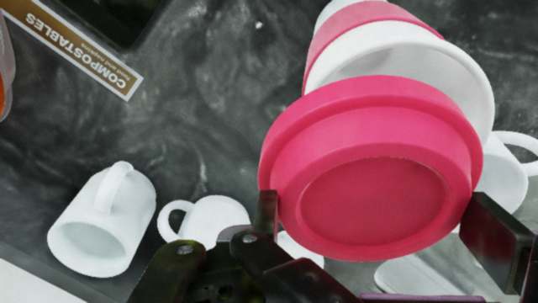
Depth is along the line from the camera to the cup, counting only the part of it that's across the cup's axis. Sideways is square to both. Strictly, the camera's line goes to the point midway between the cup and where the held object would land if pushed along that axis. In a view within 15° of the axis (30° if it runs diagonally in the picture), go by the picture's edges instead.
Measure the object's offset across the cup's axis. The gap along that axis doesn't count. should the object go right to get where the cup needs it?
yes
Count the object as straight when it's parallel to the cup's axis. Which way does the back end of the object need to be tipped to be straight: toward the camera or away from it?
The back end needs to be tipped toward the camera.
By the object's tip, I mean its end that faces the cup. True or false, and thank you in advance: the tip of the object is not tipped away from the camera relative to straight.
True
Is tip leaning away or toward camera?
toward
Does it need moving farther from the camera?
No.
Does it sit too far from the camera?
Yes.
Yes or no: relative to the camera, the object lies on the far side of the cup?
Yes
